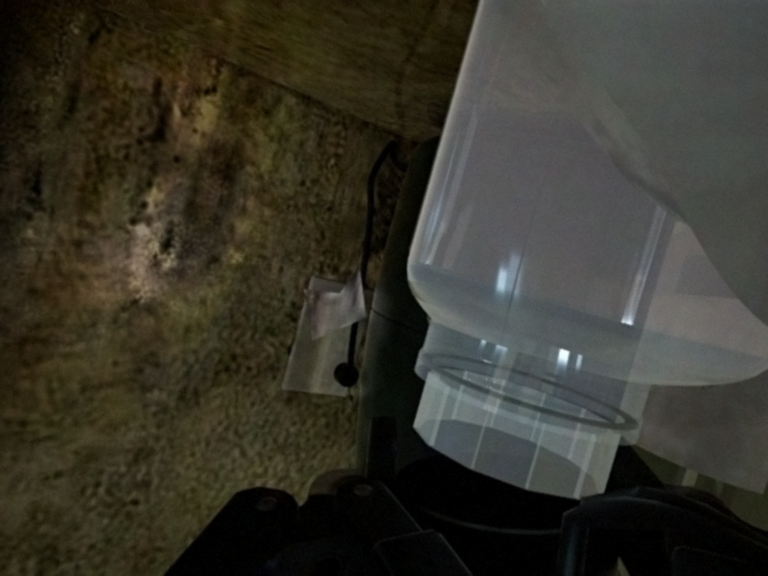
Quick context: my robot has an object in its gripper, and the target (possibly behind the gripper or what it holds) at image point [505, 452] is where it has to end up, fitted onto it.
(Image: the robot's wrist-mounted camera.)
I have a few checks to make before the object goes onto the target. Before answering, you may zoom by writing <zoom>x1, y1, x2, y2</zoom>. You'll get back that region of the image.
<zoom>310, 146, 740, 576</zoom>
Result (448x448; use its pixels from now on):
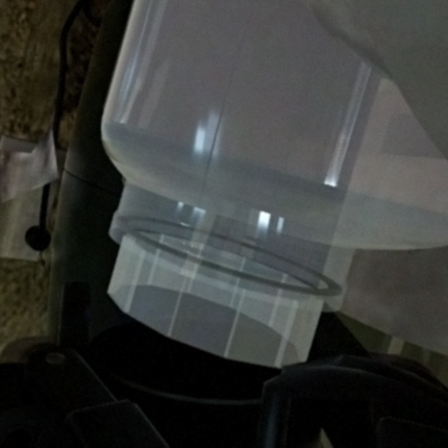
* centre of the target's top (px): (203, 319)
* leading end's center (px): (199, 353)
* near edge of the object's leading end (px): (188, 402)
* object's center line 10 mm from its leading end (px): (198, 394)
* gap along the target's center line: 7.5 mm
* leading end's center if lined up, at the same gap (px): (195, 348)
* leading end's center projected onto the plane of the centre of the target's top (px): (208, 324)
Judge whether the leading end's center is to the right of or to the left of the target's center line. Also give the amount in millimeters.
right, 1.4 mm
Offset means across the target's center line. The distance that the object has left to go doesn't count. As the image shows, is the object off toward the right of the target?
Yes
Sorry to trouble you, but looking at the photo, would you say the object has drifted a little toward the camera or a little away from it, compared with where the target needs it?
toward
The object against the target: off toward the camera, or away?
toward the camera
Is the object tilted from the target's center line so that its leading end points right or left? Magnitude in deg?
left, 14°
